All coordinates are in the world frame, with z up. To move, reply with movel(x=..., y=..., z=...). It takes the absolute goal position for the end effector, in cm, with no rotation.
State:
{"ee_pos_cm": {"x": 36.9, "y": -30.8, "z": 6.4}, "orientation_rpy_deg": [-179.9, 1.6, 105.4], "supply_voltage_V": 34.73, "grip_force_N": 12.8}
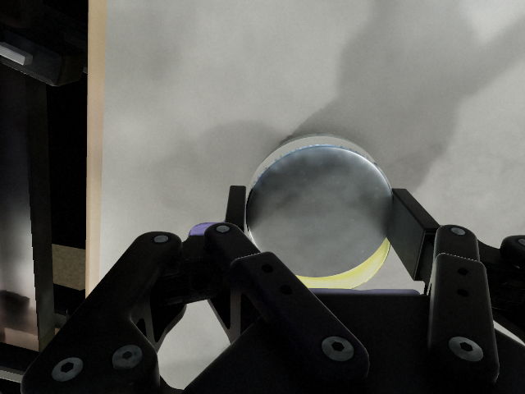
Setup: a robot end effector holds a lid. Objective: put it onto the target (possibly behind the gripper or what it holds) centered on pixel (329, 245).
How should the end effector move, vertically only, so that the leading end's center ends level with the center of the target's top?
movel(x=36.9, y=-30.8, z=6.3)
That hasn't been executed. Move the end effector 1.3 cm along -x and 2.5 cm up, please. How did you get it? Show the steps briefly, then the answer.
Now at {"x": 36.9, "y": -30.8, "z": 6.4}
Move by {"x": -1.3, "y": 0.0, "z": 2.5}
x: 36.9 - 1.3 = 35.6
y: -30.8 + 0.0 = -30.8
z: 6.4 + 2.5 = 8.9
=> movel(x=35.6, y=-30.8, z=8.9)
